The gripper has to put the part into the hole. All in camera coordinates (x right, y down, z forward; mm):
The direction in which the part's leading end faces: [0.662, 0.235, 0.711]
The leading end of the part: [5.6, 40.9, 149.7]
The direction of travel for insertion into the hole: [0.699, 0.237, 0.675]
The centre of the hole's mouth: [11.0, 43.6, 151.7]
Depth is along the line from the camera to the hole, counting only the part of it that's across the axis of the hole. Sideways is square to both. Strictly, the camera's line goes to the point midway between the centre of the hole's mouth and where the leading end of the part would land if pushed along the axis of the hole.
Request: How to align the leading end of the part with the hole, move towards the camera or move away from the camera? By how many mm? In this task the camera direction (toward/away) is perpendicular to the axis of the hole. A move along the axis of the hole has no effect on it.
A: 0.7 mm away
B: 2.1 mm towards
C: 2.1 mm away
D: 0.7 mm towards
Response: B

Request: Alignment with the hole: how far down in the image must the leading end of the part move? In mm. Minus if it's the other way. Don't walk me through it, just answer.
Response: +1.8

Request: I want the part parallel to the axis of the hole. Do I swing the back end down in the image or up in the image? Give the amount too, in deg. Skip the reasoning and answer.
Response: 0 degrees

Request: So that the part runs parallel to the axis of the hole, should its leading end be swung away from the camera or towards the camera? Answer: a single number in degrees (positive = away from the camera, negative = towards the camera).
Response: -3
